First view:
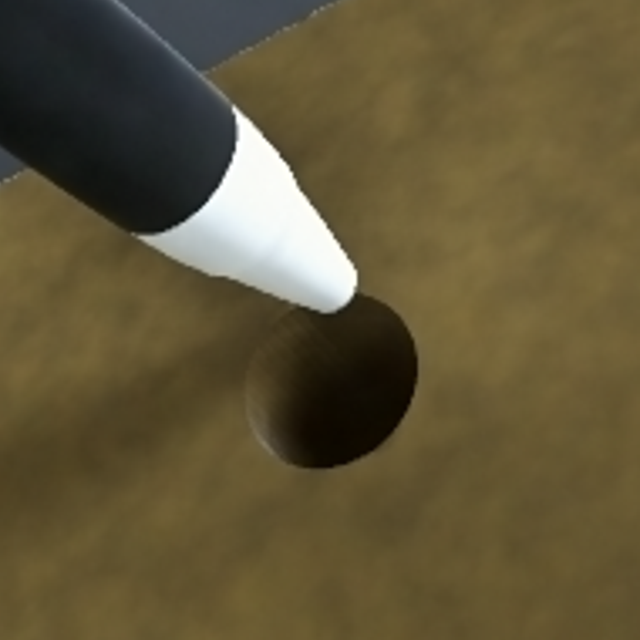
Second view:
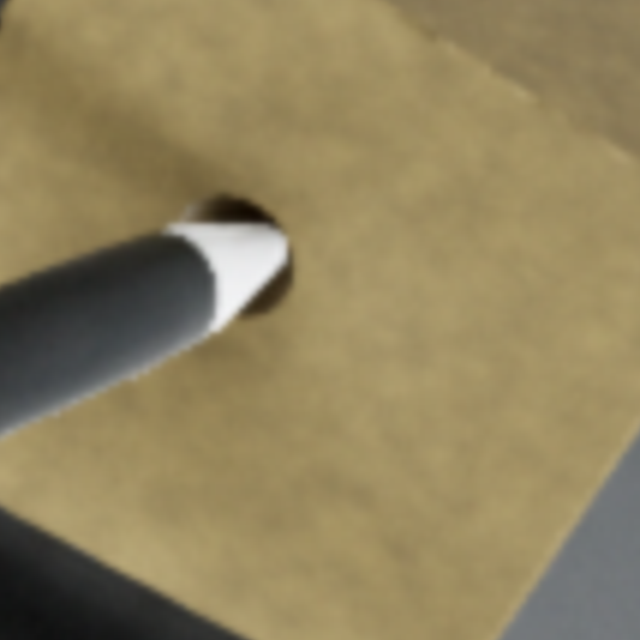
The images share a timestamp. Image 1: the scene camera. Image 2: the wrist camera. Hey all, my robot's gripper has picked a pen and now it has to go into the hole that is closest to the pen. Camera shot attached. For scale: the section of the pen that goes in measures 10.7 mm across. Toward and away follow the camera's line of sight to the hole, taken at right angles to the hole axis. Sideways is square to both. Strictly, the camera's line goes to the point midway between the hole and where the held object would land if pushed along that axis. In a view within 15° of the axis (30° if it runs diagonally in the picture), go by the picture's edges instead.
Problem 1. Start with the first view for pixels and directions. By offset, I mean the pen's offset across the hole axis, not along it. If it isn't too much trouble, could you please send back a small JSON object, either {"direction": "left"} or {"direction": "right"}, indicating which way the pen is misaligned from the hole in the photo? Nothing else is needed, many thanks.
{"direction": "right"}
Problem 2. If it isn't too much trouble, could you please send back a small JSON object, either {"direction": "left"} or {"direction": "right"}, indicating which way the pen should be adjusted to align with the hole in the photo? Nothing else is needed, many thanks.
{"direction": "left"}
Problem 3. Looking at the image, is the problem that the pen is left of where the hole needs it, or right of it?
It's right of it.
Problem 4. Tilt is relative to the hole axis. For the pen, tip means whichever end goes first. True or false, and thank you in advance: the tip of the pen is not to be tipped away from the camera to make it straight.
False
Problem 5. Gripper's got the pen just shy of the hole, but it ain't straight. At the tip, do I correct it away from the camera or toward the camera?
Away
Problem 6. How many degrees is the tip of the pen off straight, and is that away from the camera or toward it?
9°, toward the camera
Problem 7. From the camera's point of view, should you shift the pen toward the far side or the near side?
The near side
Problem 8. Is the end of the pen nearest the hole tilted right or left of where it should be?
right
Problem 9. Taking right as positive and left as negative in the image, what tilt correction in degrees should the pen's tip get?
-8°
